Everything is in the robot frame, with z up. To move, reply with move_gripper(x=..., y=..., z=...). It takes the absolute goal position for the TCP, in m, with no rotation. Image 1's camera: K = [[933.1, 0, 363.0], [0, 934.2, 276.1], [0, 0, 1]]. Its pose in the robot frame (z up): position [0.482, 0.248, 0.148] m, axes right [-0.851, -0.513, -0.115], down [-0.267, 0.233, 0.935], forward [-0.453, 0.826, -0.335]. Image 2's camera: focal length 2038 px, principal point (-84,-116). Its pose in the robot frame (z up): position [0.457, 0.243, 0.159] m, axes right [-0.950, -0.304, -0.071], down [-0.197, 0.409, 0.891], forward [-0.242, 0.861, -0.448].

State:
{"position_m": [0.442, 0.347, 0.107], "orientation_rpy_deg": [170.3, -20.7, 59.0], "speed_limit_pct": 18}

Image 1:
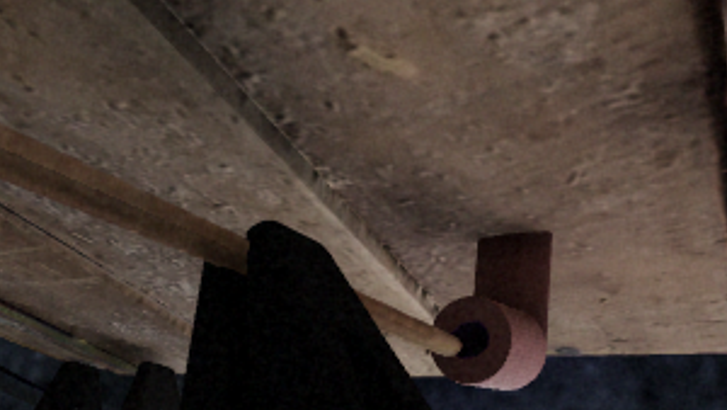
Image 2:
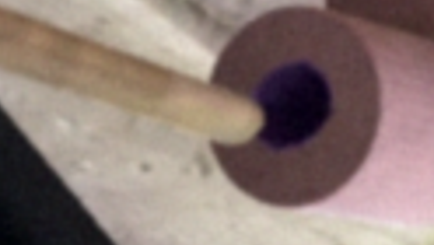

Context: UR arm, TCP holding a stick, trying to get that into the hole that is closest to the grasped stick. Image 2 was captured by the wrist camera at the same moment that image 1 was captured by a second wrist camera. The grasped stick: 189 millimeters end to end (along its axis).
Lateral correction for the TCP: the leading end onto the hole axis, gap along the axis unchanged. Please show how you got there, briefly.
Now at [0.442, 0.347, 0.107]
Move by [0.000, -0.001, -0.002]
x: 0.442 + 0.000 = 0.442
y: 0.347 - 0.001 = 0.346
z: 0.107 - 0.002 = 0.105
So: move_gripper(x=0.442, y=0.346, z=0.105)
